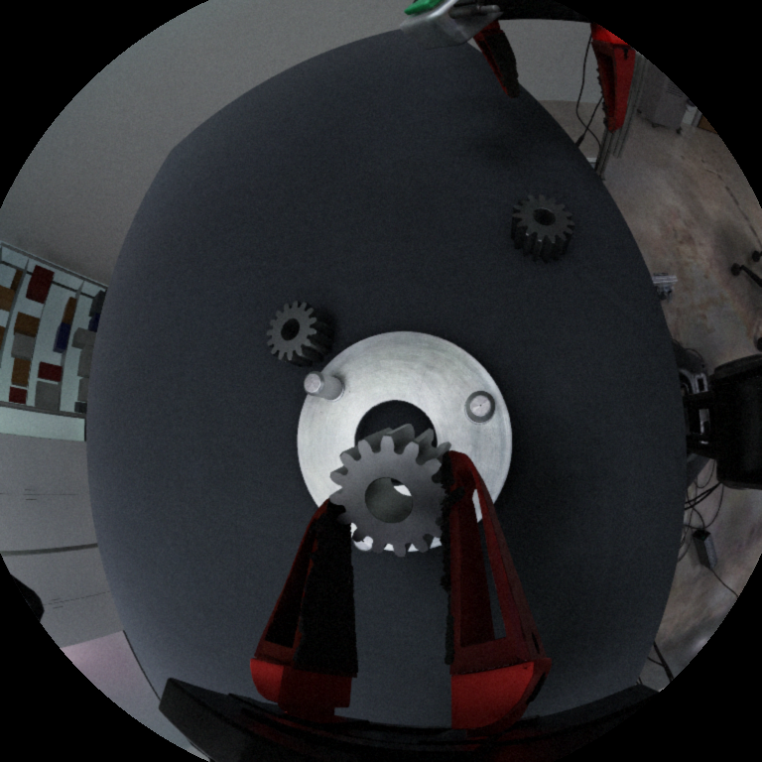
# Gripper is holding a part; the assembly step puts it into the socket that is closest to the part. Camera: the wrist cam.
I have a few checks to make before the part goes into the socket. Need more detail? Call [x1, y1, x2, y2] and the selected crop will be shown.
[300, 340, 550, 590]
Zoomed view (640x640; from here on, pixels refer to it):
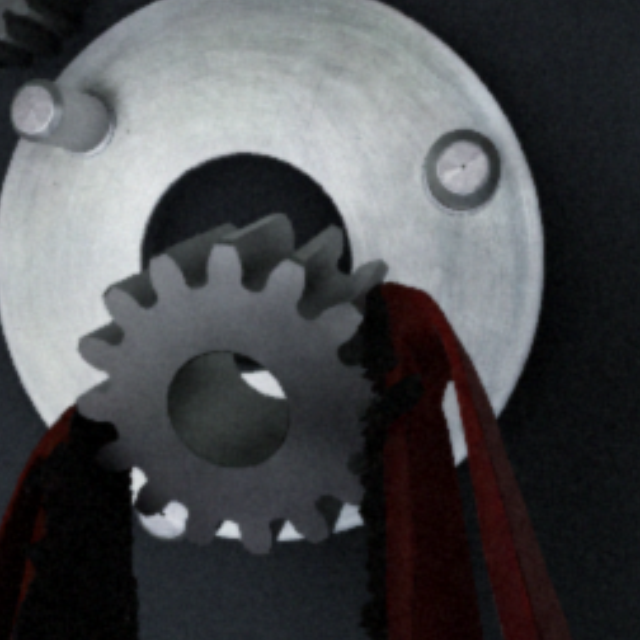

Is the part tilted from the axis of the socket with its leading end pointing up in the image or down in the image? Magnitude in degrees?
up, 8°

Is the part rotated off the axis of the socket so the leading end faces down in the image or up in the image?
up

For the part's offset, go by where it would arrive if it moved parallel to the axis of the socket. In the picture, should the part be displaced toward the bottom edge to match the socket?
No

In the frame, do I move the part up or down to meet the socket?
up

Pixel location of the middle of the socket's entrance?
[241, 263]

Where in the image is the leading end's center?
[280, 350]

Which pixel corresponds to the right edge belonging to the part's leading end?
[421, 353]

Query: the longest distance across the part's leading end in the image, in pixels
273 px

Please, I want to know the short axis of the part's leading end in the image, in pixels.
252 px

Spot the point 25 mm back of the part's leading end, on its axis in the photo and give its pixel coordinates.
[227, 410]

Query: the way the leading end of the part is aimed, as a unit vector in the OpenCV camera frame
[0.35, 0.02, 0.94]

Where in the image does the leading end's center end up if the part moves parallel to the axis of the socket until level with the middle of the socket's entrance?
[336, 310]
